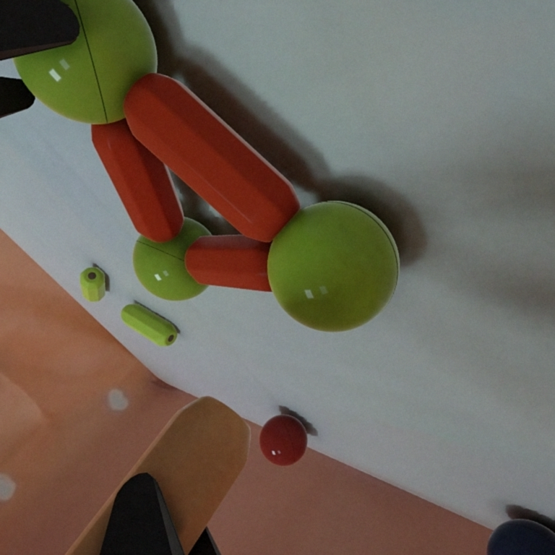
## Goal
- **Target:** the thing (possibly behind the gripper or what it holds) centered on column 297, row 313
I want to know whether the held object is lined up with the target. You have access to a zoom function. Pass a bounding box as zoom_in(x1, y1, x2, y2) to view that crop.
zoom_in(150, 260, 380, 490)
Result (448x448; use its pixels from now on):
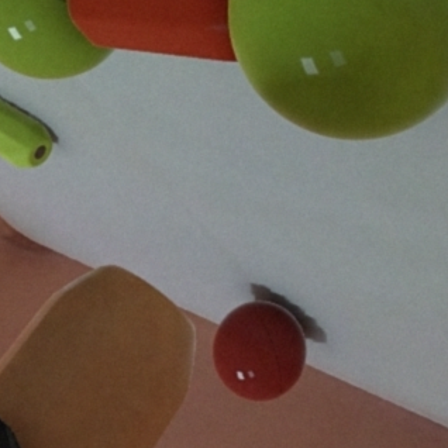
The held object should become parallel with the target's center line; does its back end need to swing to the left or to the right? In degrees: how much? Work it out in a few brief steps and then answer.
Leading end at (275, 123)
30 mm back along its center line: (133, 324)
If it were straight, that would be at (127, 321)
The difference has a component of 6.2 px to the right
At about 9.0 px/mm, that's 6.2 / 9.0 = 0.7 mm
Its back end leans asin(0.7 / 30) = 1° that way, so its leading end points to the left
So: 1° left
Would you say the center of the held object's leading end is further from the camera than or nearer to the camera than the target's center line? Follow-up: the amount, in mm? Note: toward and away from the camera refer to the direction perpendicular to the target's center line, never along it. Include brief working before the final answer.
Leading end at (275, 123), target at (285, 104)
Gap along the axis ≈ 2.3 mm
Pushed straight on, it lands at (284, 110)
Its miss has a component of 5.3 px further from the camera
Scale that way ≈ 3.23 px/mm
Offset = 5.3 / 3.23 = 1.6 mm
So: 1.6 mm further
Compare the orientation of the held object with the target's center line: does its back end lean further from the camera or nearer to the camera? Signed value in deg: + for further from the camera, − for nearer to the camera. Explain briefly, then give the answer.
If it were straight, the held object would be seen about 67° from end-on
It's seen about 65° from end-on
Its back end leans 67 - 65 = 2° nearer to the camera, so its leading end points further from the camera
So: -2
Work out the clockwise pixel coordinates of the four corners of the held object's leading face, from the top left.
(188, 90), (246, 48), (375, 162), (299, 186)
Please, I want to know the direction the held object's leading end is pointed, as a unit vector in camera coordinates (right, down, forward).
[0.54, -0.69, 0.48]
